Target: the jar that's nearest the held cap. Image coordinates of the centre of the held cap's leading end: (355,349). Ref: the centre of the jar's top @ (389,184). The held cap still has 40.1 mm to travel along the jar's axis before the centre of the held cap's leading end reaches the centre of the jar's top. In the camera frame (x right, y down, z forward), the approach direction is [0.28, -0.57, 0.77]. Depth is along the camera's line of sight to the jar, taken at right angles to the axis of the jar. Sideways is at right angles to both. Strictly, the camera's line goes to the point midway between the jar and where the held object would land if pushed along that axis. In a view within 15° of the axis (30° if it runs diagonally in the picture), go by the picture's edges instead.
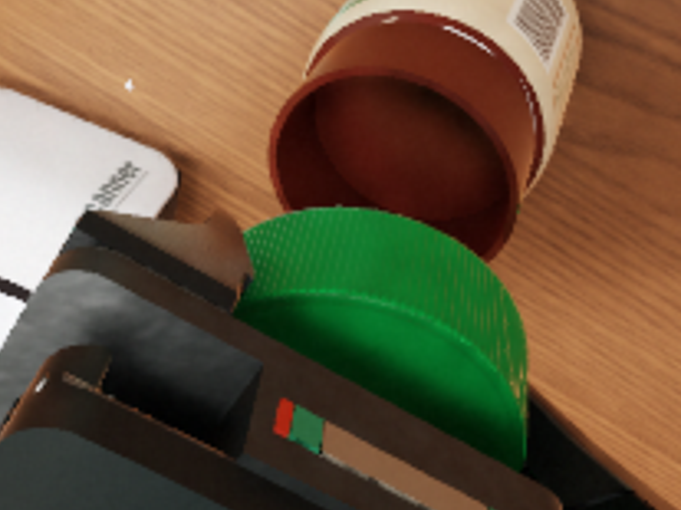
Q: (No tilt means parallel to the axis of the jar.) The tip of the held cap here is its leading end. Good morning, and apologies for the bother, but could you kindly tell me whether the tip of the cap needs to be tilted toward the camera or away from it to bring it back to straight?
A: Toward

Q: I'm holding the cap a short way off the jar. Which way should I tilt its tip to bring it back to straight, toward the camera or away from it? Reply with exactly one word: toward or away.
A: toward

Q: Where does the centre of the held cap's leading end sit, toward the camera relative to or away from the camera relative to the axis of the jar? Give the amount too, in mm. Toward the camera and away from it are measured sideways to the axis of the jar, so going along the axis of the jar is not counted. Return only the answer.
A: Away, 9.4 mm

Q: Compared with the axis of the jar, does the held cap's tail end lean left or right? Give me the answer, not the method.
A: Right

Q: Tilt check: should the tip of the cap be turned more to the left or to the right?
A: right

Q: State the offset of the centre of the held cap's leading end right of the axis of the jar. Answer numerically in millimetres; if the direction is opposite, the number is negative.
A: 8.8

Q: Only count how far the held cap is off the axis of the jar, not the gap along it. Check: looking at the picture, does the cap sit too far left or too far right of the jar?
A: Too far right

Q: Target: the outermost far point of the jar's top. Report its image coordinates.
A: (349,270)

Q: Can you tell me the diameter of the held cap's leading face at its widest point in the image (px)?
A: 344 px

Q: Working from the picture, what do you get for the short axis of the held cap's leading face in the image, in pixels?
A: 258 px

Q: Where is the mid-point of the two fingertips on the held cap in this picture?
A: (362,311)

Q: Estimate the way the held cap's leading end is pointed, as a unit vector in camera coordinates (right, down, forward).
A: [0.10, -0.54, 0.84]

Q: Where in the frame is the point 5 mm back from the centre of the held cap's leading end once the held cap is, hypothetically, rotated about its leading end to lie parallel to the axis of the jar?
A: (346,367)

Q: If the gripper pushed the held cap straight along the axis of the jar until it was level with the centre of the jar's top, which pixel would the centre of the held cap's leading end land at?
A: (410,230)
